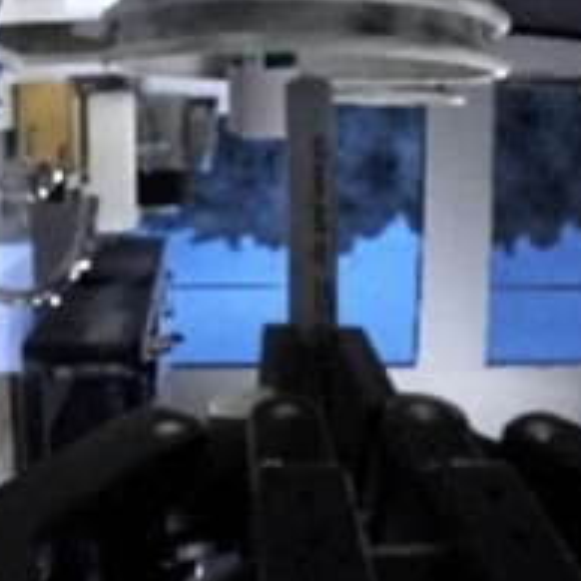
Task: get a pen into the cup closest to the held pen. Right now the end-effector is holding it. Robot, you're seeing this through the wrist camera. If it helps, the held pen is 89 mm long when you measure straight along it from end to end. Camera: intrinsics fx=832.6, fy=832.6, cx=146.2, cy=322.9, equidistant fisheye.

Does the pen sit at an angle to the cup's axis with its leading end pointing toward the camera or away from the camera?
Away
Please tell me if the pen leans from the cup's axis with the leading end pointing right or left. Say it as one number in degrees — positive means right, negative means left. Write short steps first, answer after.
Leading end at (308, 87)
50 mm back along its center line: (312, 309)
If it were straight, that would be at (306, 309)
The difference has a component of 5.9 px right
At about 4.6 px/mm, that's 5.9 / 4.6 = 1.3 mm
Its rear end leans asin(1.3 / 50) = 1° that way, so its leading end points left
=> -1
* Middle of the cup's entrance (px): (305, 68)
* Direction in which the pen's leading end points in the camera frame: [0.04, -0.98, 0.18]
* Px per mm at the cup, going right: 4.5
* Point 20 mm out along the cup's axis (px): (305, 157)
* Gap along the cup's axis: 4.3 mm
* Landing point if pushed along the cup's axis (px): (308, 68)
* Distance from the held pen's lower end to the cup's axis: 0.6 mm
